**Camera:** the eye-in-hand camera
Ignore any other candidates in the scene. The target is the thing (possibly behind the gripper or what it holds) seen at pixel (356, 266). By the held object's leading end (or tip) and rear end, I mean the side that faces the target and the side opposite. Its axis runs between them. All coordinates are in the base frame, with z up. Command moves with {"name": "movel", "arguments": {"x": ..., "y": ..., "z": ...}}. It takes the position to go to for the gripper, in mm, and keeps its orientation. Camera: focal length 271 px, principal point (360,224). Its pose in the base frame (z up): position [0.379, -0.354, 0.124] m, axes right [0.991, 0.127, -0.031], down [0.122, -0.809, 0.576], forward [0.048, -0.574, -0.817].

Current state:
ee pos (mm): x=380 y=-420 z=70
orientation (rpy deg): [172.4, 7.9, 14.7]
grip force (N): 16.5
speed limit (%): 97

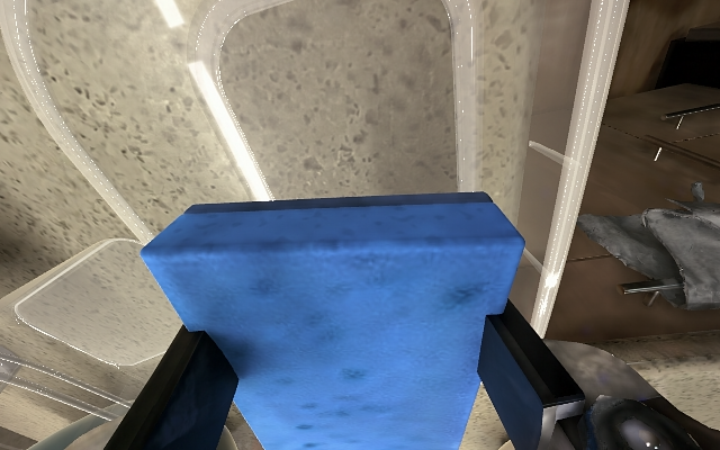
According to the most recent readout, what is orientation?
[172.4, 7.9, 14.7]
